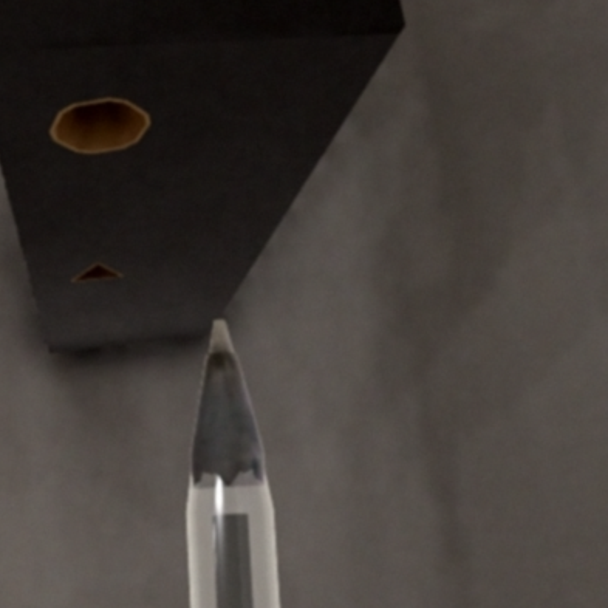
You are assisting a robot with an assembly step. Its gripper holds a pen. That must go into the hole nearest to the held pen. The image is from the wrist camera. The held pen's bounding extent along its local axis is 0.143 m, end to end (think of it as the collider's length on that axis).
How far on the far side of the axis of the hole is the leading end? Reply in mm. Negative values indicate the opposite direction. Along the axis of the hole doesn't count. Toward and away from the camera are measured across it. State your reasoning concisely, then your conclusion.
Leading end at (219, 320), hole at (100, 127)
Gap along the axis ≈ 22.5 mm
Pushed straight in, it lands at (181, 96)
Its miss has a component of 19.0 px nearer to the camera
Scale that way ≈ 5.62 px/mm
Offset = 19.0 / 5.62 = 3.4 mm
Final answer: -3.4
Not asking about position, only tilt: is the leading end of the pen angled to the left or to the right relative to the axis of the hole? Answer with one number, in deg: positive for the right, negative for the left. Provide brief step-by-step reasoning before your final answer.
Leading end at (219, 320)
20 mm back along its center line: (231, 543)
If it were straight, that would be at (256, 541)
The difference has a component of 24.5 px to the left
At about 11.42 px/mm, that's 24.5 / 11.42 = 2.1 mm
Its tail end leans asin(2.1 / 20) = 6° that way, so its leading end points to the right
Final answer: 6
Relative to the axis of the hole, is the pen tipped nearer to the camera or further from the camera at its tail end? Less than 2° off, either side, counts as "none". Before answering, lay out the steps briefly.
If it were straight, the pen would be seen about 76° from end-on
It's seen about 77° from end-on
Its tail end leans 77 - 76 = 1° further from the camera, so its leading end points nearer to the camera
Final answer: none
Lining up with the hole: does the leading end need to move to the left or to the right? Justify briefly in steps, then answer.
Leading end at (219, 320), hole at (100, 127)
Gap along the axis ≈ 22.5 mm
Pushed straight in, it lands at (181, 96)
Its miss has a component of 85.3 px to the right
Scale that way ≈ 10.16 px/mm
Offset = 85.3 / 10.16 = 8.4 mm
Final answer: left
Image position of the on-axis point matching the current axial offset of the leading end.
(132, 343)
